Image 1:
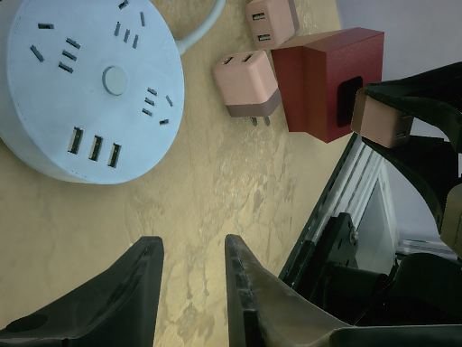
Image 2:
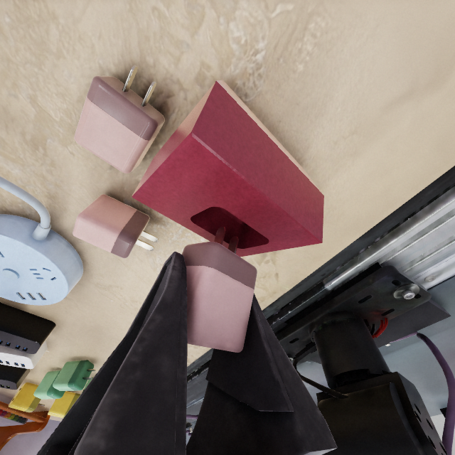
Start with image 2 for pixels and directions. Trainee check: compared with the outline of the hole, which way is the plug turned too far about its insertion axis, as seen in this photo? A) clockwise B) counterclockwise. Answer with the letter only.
A
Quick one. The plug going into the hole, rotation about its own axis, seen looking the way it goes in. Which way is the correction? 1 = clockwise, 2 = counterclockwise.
2
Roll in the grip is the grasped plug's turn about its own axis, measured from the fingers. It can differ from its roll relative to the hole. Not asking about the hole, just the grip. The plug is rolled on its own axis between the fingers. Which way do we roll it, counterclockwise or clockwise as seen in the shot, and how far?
Counterclockwise, 10.5°
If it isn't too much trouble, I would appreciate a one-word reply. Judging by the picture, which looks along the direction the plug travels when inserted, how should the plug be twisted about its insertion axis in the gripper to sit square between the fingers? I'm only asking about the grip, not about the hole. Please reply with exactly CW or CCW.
CCW
